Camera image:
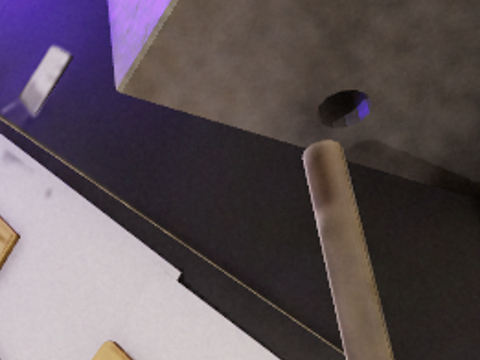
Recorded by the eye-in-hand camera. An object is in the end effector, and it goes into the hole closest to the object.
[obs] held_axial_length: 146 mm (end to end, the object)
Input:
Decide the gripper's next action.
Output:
Move the object 6.0 mm right and 4.8 mm to the near side. Then slide it straight in.

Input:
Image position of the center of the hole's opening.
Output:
[344, 109]

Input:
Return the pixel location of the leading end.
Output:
[322, 152]

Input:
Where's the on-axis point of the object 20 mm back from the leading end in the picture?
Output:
[343, 241]

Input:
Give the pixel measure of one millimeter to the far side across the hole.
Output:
3.4

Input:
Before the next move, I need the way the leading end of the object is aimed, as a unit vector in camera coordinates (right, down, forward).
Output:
[-0.17, -0.90, 0.41]

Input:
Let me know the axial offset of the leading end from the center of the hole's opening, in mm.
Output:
4.9

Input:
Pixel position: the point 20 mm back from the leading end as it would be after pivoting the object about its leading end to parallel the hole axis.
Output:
[343, 240]

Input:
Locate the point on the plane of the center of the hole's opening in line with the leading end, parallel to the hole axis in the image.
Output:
[318, 132]

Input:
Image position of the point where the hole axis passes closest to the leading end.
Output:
[349, 130]
